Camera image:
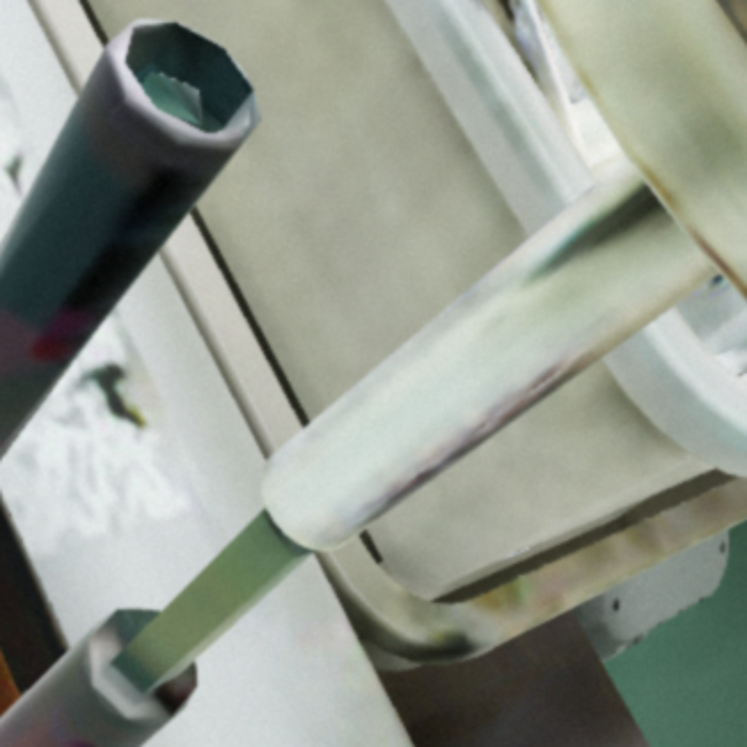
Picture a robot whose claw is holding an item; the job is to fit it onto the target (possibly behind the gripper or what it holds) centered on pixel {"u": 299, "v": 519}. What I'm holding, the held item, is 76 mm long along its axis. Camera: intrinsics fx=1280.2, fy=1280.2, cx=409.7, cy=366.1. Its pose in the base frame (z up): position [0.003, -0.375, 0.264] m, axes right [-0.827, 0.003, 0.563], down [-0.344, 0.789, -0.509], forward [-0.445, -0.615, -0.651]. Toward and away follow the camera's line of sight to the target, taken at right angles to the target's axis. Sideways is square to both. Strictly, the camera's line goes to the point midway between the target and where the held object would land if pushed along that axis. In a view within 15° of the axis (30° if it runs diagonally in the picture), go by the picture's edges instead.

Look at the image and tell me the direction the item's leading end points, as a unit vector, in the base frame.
[0.07, 0.03, -1.00]

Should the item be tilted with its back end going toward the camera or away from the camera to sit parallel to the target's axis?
Toward

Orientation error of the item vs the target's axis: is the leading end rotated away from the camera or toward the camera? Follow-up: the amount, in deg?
Toward, 4°

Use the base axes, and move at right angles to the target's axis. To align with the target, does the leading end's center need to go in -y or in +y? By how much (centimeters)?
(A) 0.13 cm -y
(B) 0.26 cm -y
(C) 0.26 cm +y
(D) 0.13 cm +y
A

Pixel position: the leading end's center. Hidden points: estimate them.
[309, 498]

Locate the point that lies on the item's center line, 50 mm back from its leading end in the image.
[647, 234]

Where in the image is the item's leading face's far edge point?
[338, 473]

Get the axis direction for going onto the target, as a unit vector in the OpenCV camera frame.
[-0.56, 0.51, 0.65]

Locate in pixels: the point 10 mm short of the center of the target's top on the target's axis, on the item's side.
[347, 479]

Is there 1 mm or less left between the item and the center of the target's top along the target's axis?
No

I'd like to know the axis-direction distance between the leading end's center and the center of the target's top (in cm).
0.62 cm

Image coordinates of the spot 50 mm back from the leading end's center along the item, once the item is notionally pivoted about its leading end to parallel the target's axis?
[619, 230]

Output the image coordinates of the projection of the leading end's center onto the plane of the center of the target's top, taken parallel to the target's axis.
[280, 523]
